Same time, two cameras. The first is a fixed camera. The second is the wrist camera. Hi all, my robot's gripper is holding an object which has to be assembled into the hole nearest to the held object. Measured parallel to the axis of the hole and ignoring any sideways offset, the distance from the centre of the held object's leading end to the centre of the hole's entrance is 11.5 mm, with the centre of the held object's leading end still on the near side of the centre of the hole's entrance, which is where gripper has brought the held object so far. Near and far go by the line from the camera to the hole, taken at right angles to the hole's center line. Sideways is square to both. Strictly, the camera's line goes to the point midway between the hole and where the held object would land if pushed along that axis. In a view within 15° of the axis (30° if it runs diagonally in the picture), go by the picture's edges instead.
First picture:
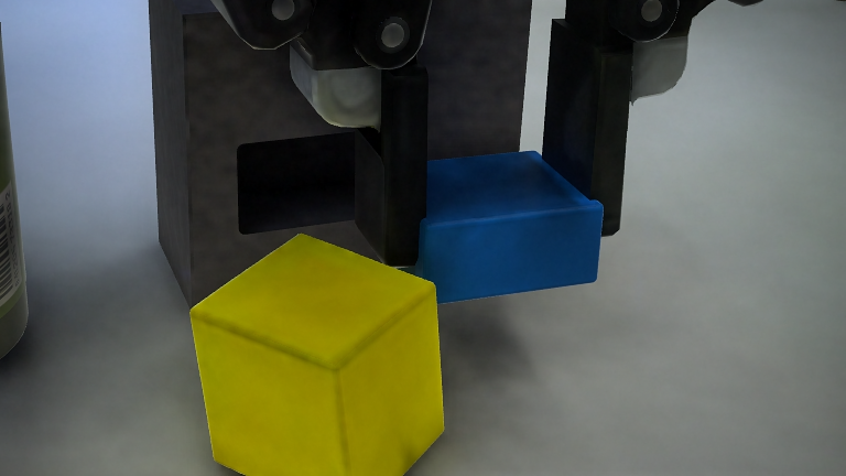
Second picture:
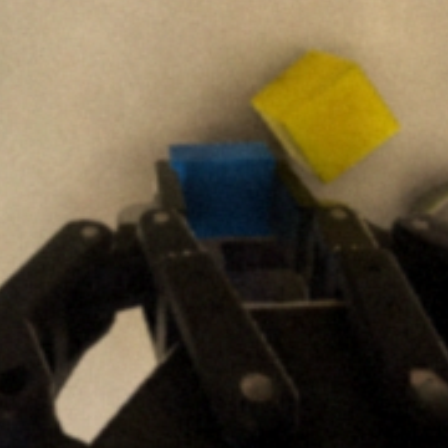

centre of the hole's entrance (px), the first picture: (332, 178)
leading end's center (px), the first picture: (453, 194)
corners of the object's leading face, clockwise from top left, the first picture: (370, 164), (537, 147), (531, 222), (367, 242)
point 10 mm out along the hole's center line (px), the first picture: (348, 201)
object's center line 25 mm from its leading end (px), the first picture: (506, 245)
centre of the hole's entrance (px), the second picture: (275, 254)
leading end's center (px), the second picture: (218, 226)
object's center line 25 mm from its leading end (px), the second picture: (219, 163)
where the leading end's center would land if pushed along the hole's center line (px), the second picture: (218, 255)
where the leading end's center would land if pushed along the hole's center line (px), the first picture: (431, 169)

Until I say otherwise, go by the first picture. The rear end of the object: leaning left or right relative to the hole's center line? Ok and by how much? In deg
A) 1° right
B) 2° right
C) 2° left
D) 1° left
B

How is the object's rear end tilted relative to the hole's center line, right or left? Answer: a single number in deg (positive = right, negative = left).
2

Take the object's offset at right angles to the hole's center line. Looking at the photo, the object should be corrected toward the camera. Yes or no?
Yes

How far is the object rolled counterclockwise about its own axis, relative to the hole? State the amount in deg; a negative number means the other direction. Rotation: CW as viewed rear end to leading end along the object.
-1

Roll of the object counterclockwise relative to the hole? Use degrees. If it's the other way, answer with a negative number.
-1

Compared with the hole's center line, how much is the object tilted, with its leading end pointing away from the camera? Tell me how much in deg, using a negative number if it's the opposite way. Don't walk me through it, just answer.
3

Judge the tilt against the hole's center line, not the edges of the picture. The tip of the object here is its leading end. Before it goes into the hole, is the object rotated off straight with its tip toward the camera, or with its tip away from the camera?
It's rotated with its tip away from the camera.

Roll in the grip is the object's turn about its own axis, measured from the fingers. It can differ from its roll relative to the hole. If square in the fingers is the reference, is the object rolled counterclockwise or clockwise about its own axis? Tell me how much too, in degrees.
clockwise, 2°

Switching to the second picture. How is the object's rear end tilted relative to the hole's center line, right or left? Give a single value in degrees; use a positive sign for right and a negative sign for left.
1
